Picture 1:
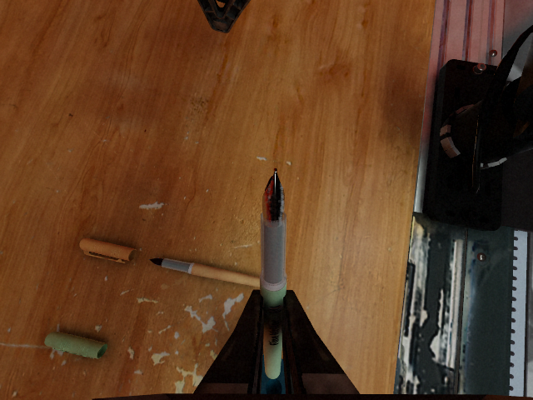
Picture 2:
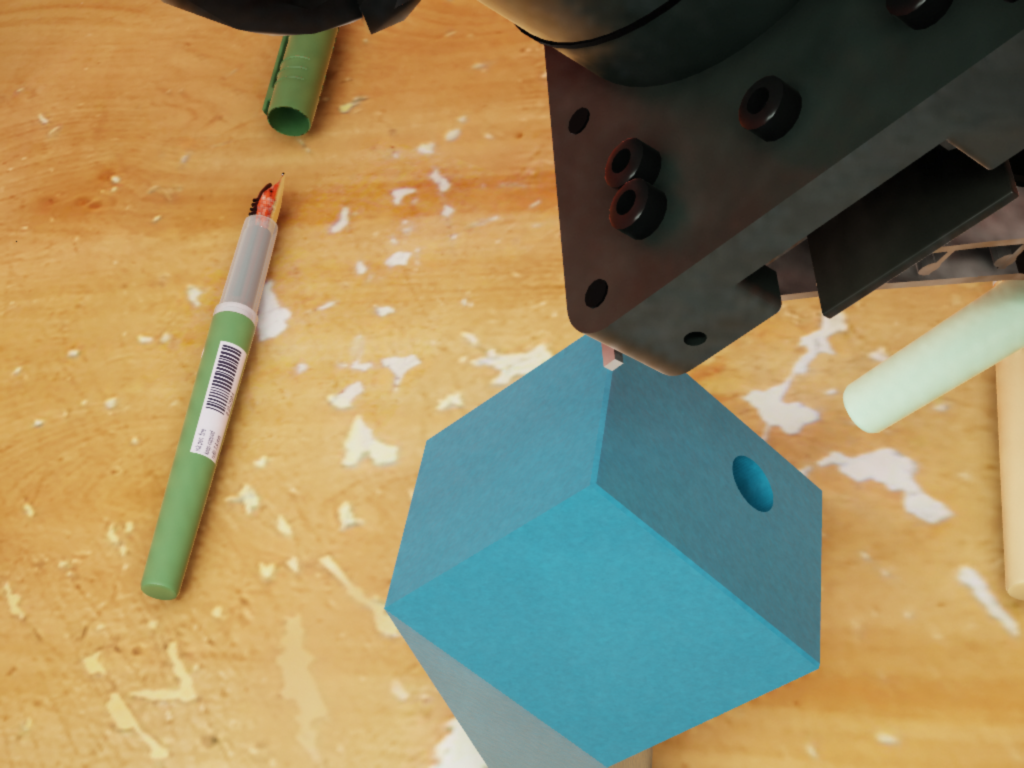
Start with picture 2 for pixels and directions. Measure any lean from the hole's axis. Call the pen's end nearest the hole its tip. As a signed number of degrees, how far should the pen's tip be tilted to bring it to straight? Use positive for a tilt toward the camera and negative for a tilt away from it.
+3.1°

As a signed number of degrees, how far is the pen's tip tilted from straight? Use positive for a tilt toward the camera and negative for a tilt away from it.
-3.1°

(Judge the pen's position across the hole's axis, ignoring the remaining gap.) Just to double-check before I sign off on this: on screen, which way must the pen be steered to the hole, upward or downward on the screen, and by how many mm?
Downward, 2 mm

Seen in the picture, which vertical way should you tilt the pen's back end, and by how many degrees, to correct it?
Down, 2.4°

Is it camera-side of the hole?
Yes.

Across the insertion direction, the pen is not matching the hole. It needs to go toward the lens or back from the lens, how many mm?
Back from the lens, 1 mm.

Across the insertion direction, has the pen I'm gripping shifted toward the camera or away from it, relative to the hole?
It has shifted toward the camera.
